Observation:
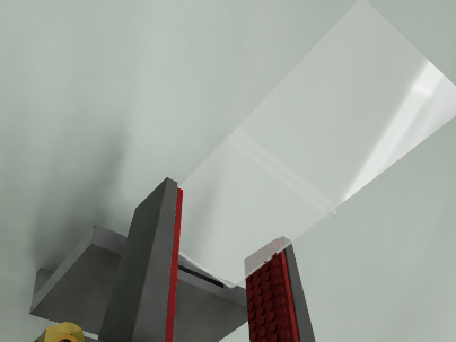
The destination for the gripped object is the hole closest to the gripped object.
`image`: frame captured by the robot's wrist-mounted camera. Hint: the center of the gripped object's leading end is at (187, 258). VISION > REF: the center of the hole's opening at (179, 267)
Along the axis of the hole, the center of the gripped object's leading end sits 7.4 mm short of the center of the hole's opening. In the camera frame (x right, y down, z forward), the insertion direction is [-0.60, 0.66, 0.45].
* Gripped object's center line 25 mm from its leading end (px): (226, 223)
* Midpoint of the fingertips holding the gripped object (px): (215, 227)
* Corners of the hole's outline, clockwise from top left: (130, 244), (223, 283), (224, 288), (130, 248)
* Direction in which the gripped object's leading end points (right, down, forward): [-0.61, 0.66, 0.44]
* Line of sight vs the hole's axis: 49.9°
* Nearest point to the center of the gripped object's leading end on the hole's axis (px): (190, 258)
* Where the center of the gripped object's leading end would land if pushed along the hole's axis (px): (177, 267)
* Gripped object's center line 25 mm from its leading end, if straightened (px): (226, 223)

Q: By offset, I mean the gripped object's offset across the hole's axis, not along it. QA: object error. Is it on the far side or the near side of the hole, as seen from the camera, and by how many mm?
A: Near side, 1.5 mm

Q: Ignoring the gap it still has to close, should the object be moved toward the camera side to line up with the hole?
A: No

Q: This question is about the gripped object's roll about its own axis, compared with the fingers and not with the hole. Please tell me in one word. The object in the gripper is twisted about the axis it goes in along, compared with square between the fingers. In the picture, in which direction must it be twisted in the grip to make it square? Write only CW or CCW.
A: CCW

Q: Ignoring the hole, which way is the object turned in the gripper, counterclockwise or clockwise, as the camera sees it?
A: It's turned clockwise in the gripper.

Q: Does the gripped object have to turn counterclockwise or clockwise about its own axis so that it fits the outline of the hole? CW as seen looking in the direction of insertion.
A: Counterclockwise

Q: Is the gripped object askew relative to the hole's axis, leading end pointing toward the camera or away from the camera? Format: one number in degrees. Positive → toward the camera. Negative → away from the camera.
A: 0.2
